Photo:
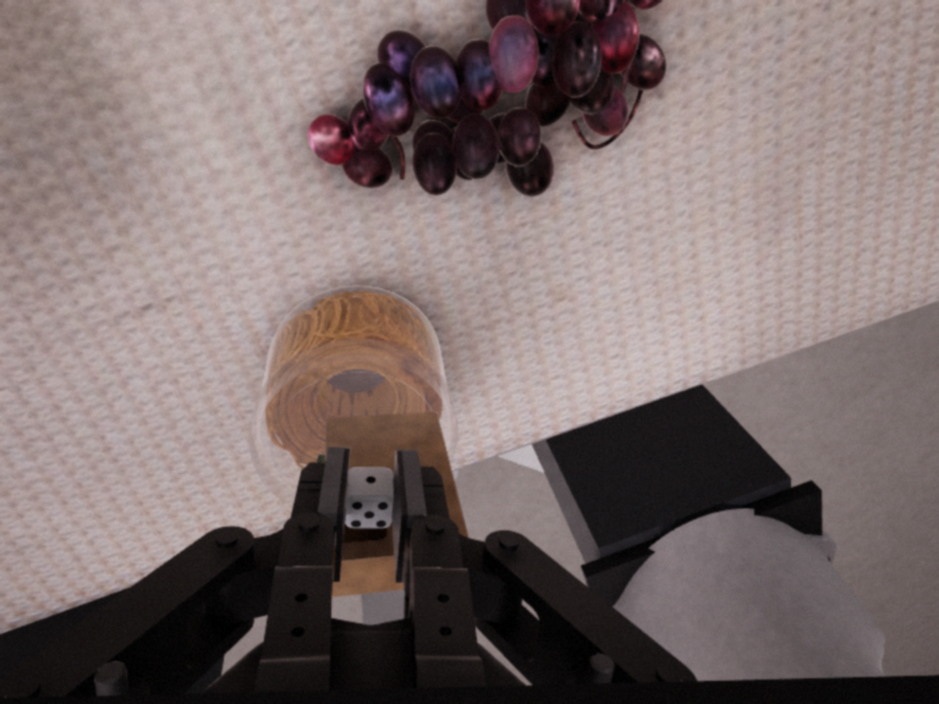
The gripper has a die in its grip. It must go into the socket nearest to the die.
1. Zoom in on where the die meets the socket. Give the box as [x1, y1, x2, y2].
[300, 470, 430, 600]
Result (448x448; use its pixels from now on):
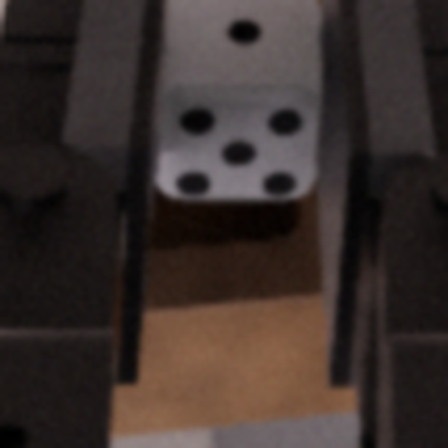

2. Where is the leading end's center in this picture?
(234, 151)

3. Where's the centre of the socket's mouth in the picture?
(216, 183)

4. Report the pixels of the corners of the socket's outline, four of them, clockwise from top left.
(133, 134), (292, 121), (304, 235), (134, 251)

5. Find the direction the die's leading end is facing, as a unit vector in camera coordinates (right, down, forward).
[-0.14, 0.84, 0.52]

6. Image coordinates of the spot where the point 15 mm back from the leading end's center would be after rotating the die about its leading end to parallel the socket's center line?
(232, 27)

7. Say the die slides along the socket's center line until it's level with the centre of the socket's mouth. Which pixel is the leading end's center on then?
(236, 205)

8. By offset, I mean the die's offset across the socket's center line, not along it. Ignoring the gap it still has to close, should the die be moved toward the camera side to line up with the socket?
No

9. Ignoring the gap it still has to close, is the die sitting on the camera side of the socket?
Yes

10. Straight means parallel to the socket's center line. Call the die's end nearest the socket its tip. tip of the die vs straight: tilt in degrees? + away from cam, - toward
+4°

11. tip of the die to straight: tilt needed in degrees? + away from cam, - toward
-4°

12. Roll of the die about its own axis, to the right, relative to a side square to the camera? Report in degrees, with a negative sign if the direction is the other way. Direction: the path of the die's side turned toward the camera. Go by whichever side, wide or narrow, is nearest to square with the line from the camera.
+3

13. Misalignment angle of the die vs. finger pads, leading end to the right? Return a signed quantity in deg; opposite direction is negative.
0

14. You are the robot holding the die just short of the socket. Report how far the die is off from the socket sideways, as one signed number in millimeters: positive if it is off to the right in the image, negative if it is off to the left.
+2 mm

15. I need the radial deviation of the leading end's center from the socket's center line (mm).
4 mm
